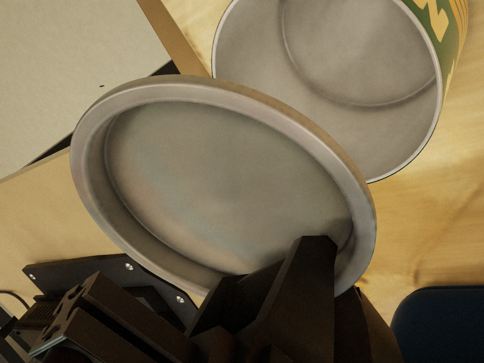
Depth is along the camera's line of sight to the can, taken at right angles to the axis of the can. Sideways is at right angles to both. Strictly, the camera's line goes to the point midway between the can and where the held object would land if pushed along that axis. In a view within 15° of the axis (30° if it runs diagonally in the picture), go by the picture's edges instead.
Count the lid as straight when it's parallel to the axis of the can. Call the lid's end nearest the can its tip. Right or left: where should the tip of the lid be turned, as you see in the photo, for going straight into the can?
right

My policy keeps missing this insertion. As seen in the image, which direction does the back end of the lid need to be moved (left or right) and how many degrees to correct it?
Left, 10 degrees

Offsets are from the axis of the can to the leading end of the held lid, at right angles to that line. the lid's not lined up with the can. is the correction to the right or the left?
to the right

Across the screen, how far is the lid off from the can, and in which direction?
2 mm to the left

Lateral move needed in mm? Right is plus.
2 mm

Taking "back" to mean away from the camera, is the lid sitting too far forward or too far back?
too far back
